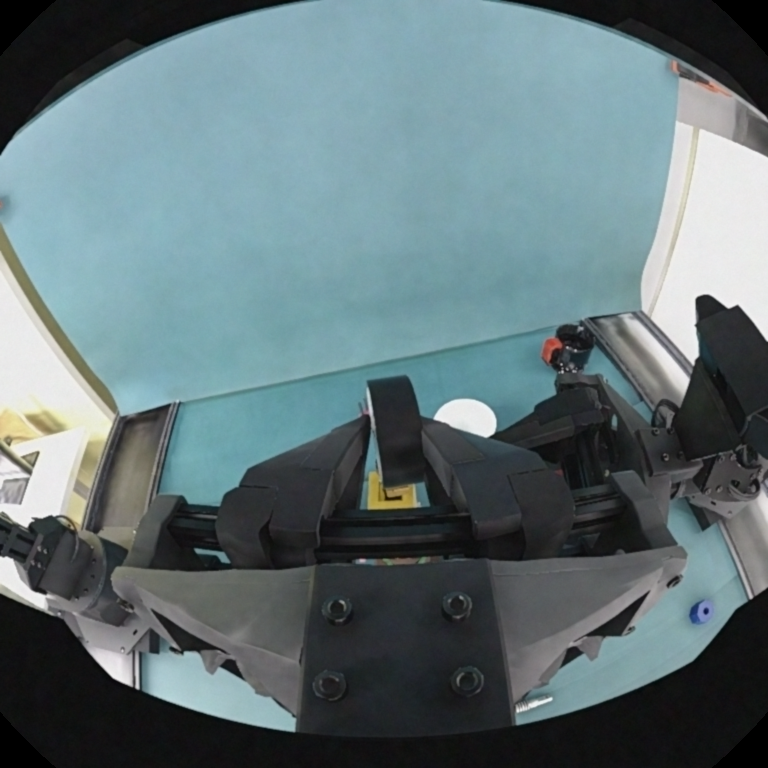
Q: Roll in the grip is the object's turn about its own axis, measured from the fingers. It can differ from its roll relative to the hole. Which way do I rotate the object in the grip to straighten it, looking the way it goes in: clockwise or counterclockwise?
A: clockwise

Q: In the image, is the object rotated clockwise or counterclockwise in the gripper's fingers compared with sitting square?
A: counterclockwise

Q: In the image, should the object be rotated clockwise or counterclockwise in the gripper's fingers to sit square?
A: clockwise

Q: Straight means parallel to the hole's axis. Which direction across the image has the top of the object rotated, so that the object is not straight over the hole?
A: Right

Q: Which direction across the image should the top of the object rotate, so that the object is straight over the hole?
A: Left

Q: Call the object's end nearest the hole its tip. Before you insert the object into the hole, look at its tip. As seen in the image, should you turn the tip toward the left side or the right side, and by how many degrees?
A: The right side, 5 degrees

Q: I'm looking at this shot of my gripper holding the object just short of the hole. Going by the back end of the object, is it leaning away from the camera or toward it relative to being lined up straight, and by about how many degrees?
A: Away from the camera, 4°

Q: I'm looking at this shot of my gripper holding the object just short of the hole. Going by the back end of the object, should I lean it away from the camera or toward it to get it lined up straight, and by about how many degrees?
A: Toward the camera, 4°

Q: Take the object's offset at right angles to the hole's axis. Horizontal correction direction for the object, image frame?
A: left

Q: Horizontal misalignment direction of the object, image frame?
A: right

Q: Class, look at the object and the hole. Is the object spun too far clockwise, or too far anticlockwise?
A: anticlockwise

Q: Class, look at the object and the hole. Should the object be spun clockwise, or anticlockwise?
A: clockwise

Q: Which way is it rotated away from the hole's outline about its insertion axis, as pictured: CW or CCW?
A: CCW

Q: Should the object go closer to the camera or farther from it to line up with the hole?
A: Farther

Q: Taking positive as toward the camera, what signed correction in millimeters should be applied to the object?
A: -2.3 mm
